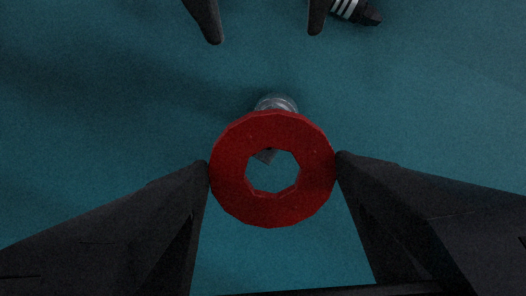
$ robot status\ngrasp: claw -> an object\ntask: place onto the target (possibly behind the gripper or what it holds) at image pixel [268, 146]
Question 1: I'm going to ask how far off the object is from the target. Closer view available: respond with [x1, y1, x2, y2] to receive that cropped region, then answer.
[160, 90, 330, 260]
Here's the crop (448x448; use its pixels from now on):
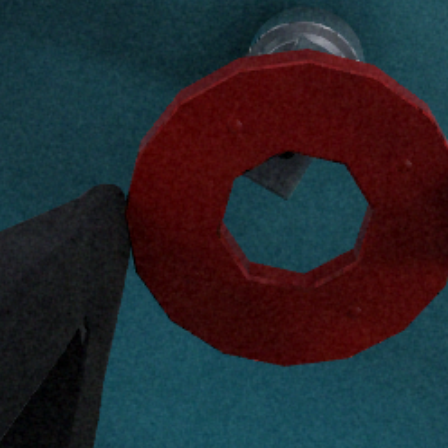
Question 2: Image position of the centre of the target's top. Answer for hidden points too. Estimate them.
[285, 149]
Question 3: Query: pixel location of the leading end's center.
[294, 205]
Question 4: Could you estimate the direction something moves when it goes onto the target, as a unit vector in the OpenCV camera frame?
[0.08, -0.30, 0.95]
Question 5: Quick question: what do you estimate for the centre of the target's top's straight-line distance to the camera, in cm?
18.4 cm
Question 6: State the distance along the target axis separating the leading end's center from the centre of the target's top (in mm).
18.3 mm
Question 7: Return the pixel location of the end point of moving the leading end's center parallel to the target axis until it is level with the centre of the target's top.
[303, 162]
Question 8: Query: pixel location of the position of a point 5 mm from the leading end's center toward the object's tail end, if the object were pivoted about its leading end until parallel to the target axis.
[292, 219]
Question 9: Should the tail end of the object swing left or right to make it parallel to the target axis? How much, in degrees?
Left, 7.2 degrees
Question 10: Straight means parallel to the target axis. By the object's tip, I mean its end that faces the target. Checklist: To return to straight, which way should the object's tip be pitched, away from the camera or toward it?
The tip should be pitched 5.4° away from the camera.
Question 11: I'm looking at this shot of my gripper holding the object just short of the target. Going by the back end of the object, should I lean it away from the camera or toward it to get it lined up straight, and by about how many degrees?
Toward the camera, 5.4°
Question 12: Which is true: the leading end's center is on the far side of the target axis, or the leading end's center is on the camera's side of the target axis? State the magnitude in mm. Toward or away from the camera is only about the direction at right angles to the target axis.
Far side, 1.4 mm
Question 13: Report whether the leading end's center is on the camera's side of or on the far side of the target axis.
Far side
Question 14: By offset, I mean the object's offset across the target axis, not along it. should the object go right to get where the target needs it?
no
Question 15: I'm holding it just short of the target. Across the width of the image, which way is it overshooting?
To the right.
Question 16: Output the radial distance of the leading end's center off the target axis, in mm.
3.2 mm
